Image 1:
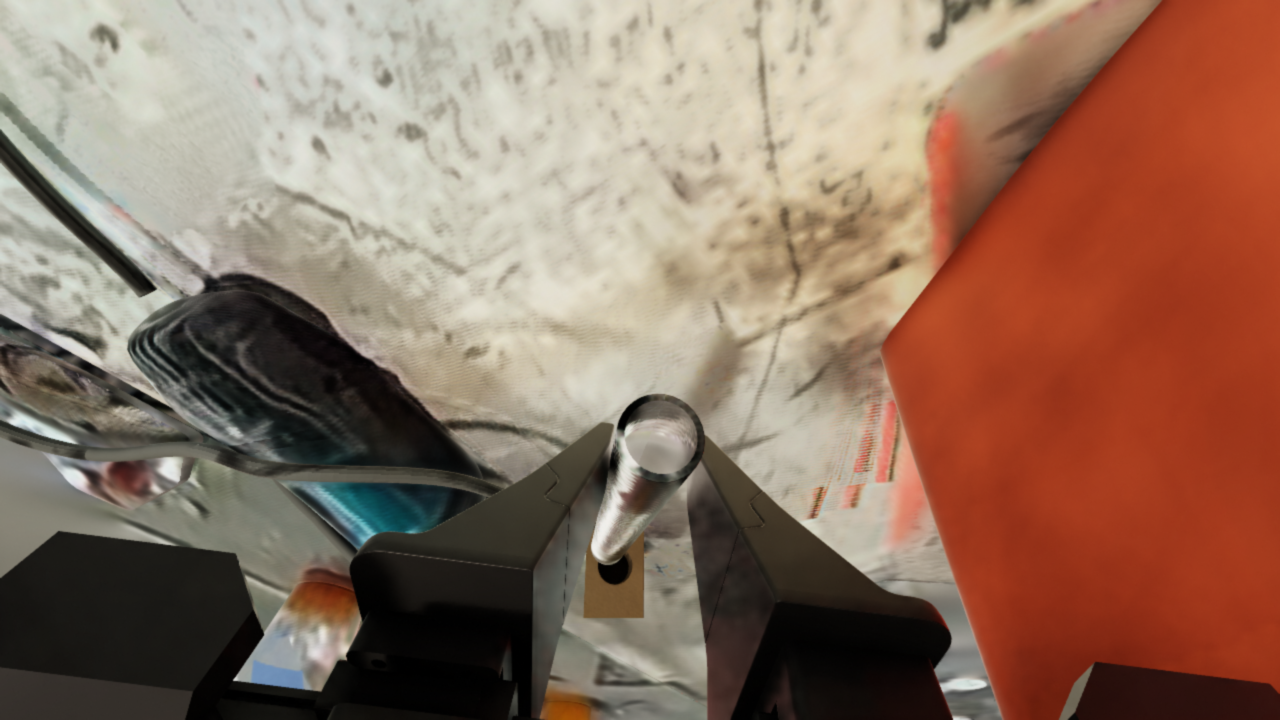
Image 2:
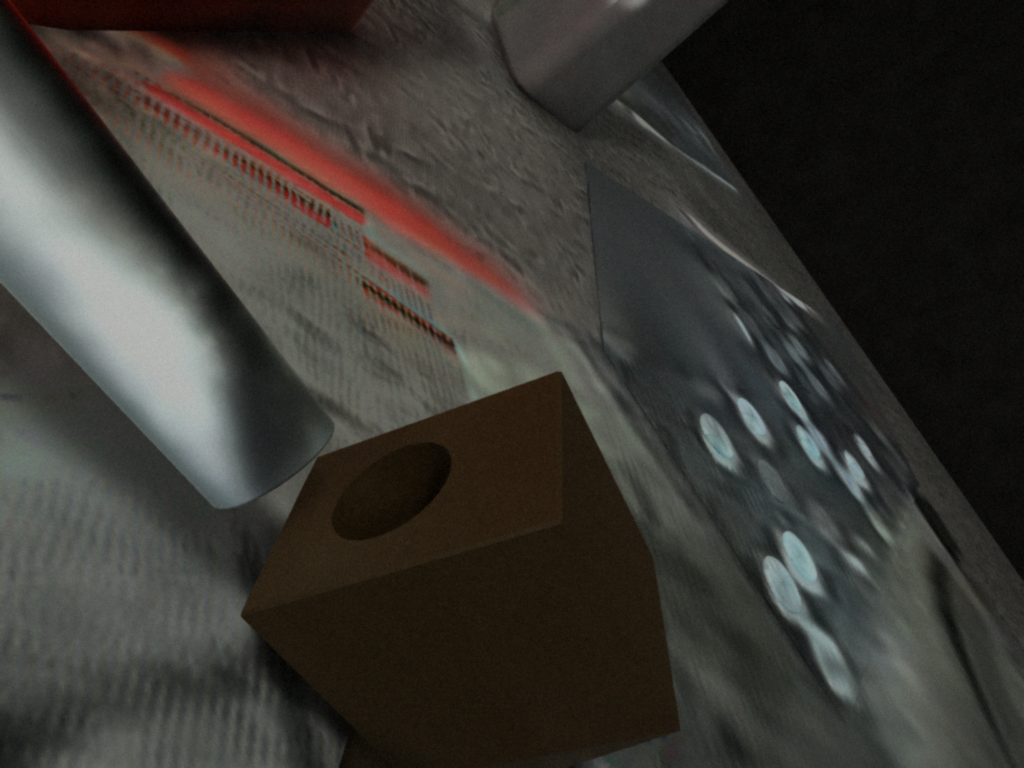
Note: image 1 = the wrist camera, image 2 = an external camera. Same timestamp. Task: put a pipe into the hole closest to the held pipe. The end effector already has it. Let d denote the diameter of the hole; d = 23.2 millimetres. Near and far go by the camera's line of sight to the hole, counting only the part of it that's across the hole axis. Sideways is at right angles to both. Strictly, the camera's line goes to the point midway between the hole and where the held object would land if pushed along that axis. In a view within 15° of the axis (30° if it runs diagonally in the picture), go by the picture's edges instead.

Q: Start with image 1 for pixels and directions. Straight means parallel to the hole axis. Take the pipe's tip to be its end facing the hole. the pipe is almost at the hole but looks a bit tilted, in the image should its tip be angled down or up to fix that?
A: its tip should be angled up.
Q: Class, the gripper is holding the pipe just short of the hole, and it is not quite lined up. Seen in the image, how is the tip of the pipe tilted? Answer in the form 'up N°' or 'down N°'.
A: down 2.1°
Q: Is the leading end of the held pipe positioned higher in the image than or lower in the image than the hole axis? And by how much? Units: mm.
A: Higher, 10.8 mm
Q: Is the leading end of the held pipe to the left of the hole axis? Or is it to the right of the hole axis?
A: Left
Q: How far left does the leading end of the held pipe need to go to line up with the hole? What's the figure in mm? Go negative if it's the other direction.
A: -5.5
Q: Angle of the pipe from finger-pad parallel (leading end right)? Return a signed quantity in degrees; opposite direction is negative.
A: -2.8
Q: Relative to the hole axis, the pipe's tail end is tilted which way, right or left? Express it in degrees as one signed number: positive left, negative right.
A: -1.2
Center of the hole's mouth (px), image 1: (615, 565)
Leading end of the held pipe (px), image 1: (607, 546)
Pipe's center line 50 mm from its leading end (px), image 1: (612, 537)
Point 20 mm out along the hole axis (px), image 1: (616, 564)
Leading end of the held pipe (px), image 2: (277, 464)
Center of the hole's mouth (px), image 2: (391, 488)
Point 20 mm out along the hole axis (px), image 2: (326, 398)
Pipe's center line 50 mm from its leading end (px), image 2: (31, 176)
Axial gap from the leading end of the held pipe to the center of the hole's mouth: 14.9 mm
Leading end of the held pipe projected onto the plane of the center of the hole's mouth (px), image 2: (329, 528)
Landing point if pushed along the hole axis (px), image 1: (607, 548)
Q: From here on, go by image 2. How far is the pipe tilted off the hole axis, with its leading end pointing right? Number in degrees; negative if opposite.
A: 1.0
